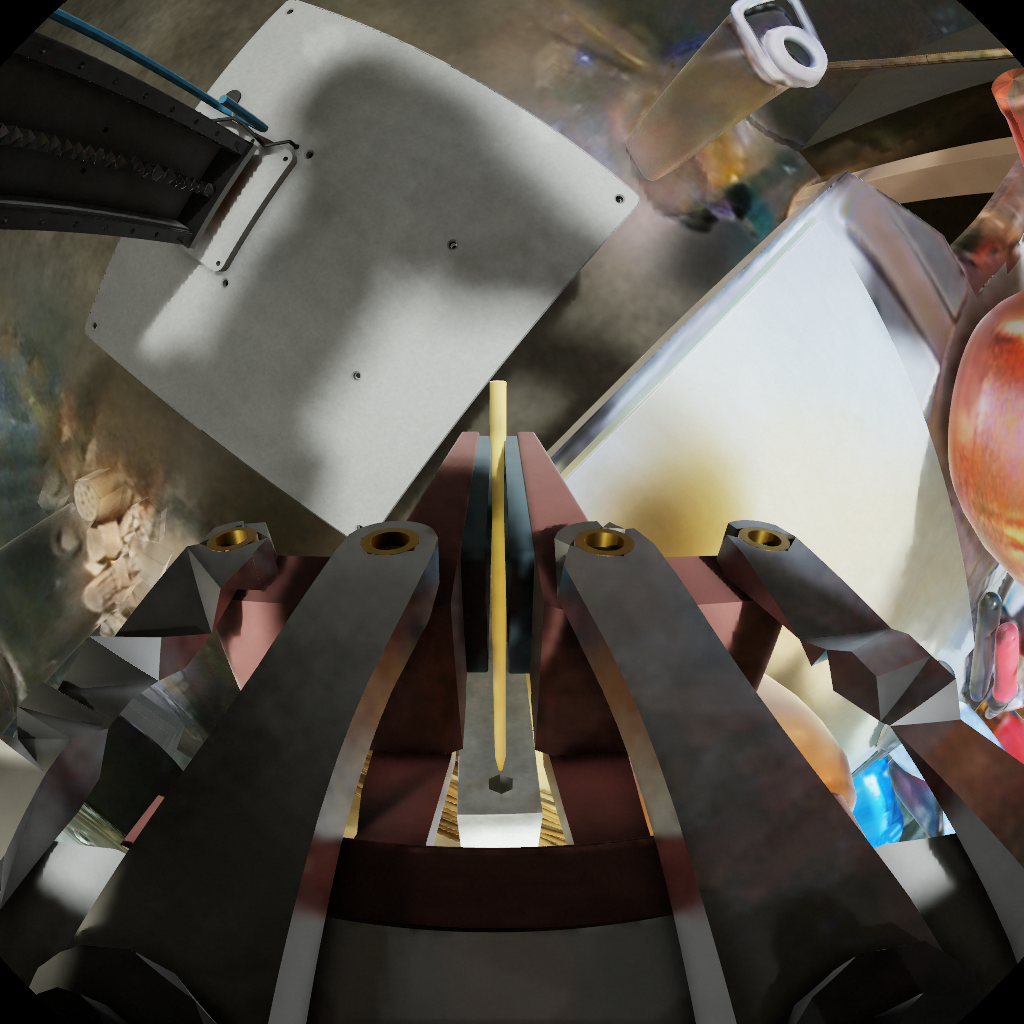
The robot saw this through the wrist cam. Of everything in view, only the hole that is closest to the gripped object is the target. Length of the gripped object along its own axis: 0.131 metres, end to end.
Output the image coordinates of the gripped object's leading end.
(500, 769)

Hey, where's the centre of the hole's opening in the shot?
(500, 783)

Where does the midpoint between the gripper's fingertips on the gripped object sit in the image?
(498, 477)

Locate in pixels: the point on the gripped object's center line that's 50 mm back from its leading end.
(499, 670)

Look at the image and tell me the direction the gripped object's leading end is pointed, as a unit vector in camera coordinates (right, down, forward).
[-0.01, 0.92, 0.38]

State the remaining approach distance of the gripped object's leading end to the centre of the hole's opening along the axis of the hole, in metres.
0.002 m

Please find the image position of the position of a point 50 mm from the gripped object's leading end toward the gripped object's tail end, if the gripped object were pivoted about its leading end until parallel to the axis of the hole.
(501, 671)

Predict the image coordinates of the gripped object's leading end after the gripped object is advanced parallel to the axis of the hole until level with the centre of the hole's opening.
(500, 772)

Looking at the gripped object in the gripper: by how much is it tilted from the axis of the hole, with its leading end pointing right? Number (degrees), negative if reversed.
1

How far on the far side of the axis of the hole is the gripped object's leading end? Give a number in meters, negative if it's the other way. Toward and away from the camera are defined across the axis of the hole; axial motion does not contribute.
0.005

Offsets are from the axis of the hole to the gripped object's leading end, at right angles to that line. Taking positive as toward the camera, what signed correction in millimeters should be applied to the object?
+5 mm

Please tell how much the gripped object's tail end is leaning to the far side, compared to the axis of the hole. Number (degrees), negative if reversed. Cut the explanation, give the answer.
0
